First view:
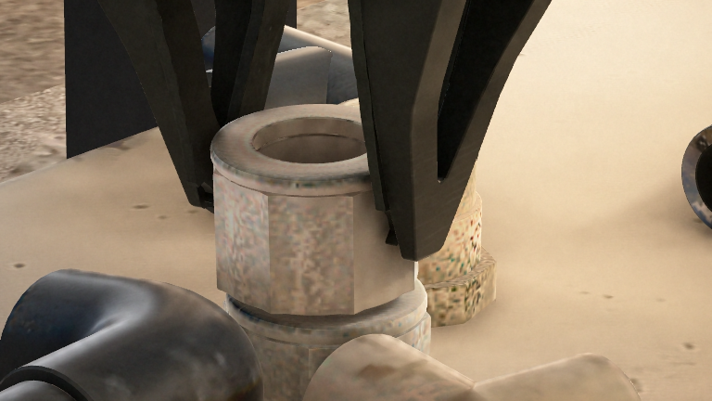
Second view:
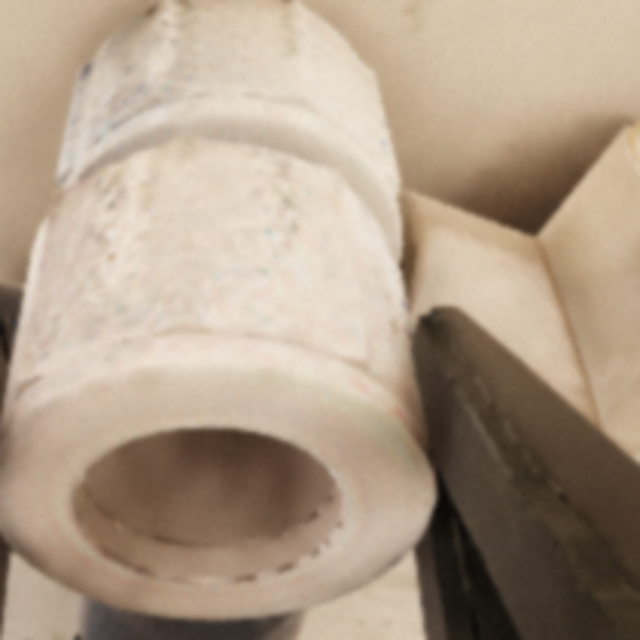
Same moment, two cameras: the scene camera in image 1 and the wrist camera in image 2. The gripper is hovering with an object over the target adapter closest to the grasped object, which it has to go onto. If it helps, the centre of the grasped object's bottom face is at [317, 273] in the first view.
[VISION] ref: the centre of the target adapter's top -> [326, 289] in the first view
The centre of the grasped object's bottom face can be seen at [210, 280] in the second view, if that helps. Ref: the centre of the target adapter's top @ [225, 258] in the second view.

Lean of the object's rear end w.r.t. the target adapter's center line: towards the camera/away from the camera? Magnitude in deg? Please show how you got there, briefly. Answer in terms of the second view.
If it were straight, the object would be seen about 43° from end-on
It's seen about 46° from end-on
Its rear end leans 46 - 43 = 3° away from the camera, so its leading end points towards the camera
Answer: 3 deg away
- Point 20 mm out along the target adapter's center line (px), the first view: [327, 188]
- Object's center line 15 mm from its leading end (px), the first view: [316, 199]
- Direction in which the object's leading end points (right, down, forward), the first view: [0.01, 0.92, 0.39]
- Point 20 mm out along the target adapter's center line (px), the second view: [227, 404]
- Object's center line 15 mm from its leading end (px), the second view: [209, 396]
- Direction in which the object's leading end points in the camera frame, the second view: [0.02, -0.61, 0.79]
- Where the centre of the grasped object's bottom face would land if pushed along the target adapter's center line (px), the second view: [210, 261]
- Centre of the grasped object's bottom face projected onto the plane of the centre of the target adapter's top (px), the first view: [317, 288]
